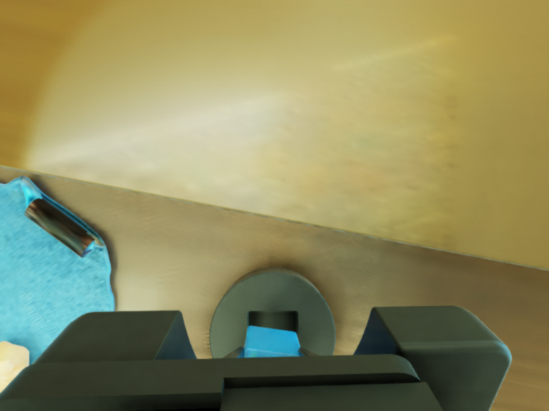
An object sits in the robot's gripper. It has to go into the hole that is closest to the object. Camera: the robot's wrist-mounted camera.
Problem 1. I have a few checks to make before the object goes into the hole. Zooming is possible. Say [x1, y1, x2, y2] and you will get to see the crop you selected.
[230, 270, 360, 400]
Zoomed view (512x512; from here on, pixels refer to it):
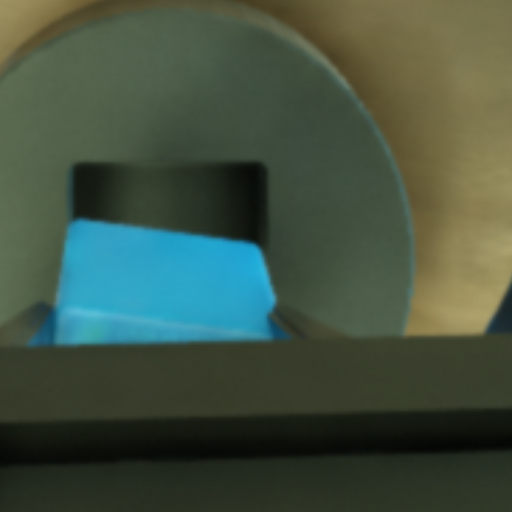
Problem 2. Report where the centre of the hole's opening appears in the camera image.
(167, 260)
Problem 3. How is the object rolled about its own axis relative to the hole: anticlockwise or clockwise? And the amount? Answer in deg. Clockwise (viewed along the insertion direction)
9 deg clockwise
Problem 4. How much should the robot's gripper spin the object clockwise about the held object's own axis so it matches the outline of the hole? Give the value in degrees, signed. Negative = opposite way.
-9
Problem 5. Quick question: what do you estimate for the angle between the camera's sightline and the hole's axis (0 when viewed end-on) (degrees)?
23
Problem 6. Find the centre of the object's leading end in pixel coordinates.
(152, 322)
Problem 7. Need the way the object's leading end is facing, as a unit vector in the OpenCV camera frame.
[-0.04, 0.07, 1.00]
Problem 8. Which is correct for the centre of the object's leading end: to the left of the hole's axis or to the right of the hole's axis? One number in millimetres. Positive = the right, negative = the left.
-2.7
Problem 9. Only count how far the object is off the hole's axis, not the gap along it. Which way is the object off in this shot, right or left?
It's off to the left.
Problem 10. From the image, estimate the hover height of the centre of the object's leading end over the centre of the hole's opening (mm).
17.6
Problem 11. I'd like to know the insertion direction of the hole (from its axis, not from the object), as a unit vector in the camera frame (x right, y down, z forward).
[-0.02, 0.07, 1.00]
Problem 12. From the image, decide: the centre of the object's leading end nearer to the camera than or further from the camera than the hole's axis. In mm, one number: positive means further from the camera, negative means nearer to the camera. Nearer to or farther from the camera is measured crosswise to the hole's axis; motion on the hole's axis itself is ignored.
1.6
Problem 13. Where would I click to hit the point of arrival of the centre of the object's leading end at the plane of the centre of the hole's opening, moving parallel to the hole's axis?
(152, 271)
